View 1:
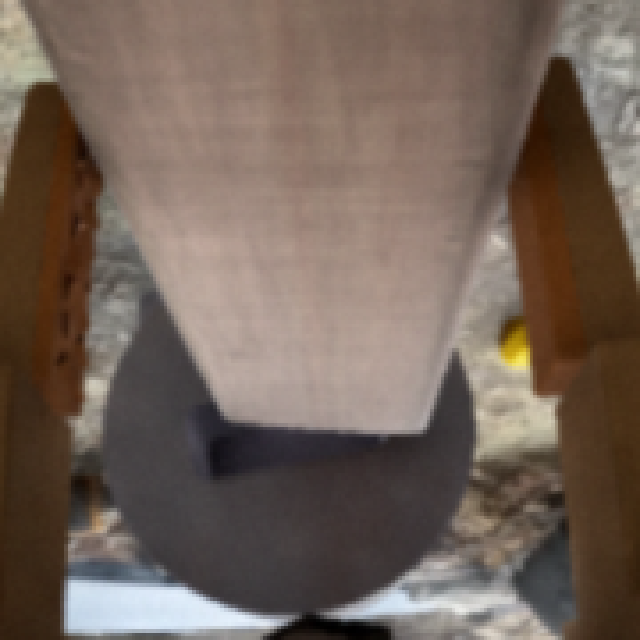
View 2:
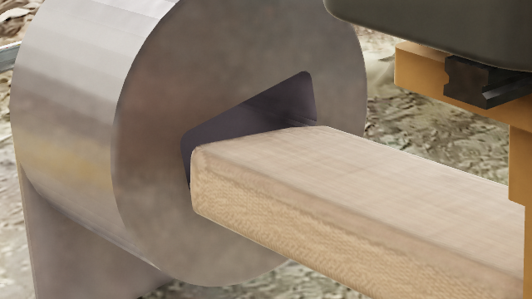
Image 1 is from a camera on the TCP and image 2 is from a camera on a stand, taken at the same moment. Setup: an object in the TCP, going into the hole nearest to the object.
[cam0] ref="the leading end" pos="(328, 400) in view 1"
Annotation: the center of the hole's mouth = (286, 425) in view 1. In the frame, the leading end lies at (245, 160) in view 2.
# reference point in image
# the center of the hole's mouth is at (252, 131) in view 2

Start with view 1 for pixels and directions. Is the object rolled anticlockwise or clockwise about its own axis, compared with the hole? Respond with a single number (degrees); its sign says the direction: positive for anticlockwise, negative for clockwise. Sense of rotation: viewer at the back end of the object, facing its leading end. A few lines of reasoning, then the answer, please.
Across its leading end, its midline runs from (246, 395) to (409, 405)
Matched to the hole, that would run from (247, 417) to (407, 383)
So it's rolled about 16° clockwise
Answer: -16

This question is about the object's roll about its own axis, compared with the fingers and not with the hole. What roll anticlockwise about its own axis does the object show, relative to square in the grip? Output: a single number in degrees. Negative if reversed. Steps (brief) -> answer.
Across its leading end, its midline runs from (246, 395) to (409, 405)
Square in the fingers, that would run from (246, 403) to (409, 396)
So it's rolled about 6° clockwise
Answer: -6

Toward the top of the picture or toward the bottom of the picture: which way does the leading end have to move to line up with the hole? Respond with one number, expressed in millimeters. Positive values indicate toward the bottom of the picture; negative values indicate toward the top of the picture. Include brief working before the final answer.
Leading end at (328, 400), hole at (286, 425)
Gap along the axis ≈ 10.1 mm
Pushed straight in, it lands at (329, 411)
Its miss has a component of 13.7 px toward the top of the picture
Scale that way ≈ 3.9 px/mm
Offset = 13.7 / 3.9 = 3.5 mm
Answer: 3.5

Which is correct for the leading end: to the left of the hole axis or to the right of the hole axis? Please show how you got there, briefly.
Leading end at (328, 400), hole at (286, 425)
Gap along the axis ≈ 10.1 mm
Pushed straight in, it lands at (329, 411)
Its miss has a component of 43.2 px to the right
Scale that way ≈ 4.05 px/mm
Offset = 43.2 / 4.05 = 10.7 mm
Answer: right

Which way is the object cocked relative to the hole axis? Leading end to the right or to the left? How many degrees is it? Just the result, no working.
left, 1°

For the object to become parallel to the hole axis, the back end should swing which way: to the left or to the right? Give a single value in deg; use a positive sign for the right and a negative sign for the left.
-1

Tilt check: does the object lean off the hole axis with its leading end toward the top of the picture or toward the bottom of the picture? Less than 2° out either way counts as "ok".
ok
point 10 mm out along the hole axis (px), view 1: (283, 415)
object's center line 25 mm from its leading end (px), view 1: (325, 371)
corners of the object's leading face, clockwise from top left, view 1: (249, 365), (411, 375), (408, 435), (243, 425)
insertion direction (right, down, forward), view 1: [0.05, 0.44, 0.90]
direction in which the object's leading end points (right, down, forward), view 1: [0.05, 0.43, 0.90]
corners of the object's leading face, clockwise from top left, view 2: (187, 145), (299, 124), (298, 174), (187, 199)
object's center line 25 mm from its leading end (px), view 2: (305, 183)
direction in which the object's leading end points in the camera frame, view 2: [-0.63, -0.23, 0.74]
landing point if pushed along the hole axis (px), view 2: (222, 151)
